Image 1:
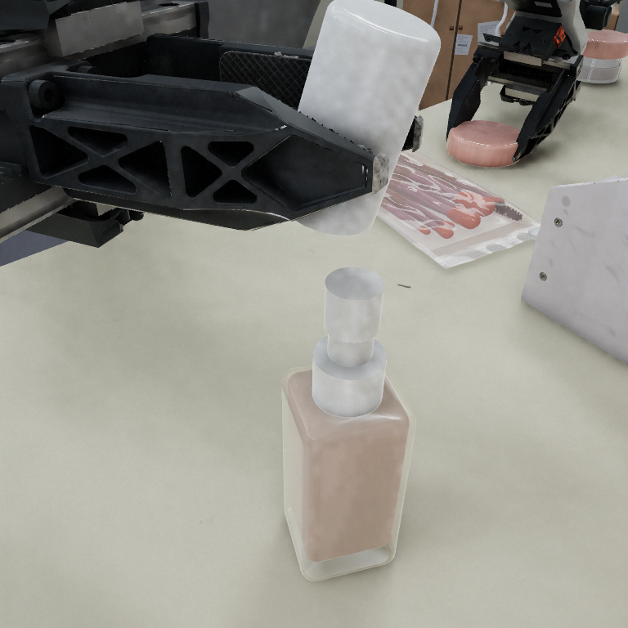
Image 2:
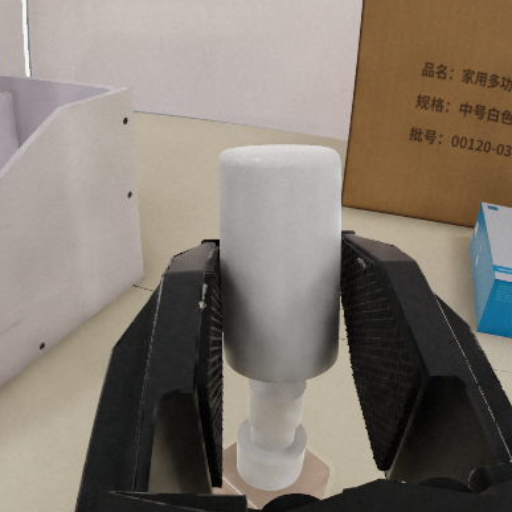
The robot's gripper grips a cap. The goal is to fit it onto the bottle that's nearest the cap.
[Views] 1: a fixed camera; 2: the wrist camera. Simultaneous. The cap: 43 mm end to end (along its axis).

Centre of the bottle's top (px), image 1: (354, 280)
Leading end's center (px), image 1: (324, 205)
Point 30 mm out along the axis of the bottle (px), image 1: (362, 163)
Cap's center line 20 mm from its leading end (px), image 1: (351, 126)
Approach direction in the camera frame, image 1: [-0.02, 0.80, 0.60]
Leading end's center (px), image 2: (281, 353)
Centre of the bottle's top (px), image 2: (277, 379)
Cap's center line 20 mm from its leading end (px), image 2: (280, 264)
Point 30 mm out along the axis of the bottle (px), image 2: (287, 281)
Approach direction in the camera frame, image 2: [-0.06, 0.89, 0.46]
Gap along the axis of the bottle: 17.6 mm
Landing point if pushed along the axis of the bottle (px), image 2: (275, 407)
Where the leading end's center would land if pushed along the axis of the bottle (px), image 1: (322, 268)
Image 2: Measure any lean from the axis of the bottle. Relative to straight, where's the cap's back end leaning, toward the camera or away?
It's leaning away from the camera.
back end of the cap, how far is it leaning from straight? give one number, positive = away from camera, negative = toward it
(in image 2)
+14°
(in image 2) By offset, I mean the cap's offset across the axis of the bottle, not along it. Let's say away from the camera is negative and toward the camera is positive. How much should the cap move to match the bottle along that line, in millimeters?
-9.0 mm
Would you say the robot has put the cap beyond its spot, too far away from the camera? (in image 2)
No
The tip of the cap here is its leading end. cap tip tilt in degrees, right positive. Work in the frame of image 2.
5
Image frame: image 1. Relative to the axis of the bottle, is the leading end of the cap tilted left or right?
Left
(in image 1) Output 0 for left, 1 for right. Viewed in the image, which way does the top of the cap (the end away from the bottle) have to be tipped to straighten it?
0
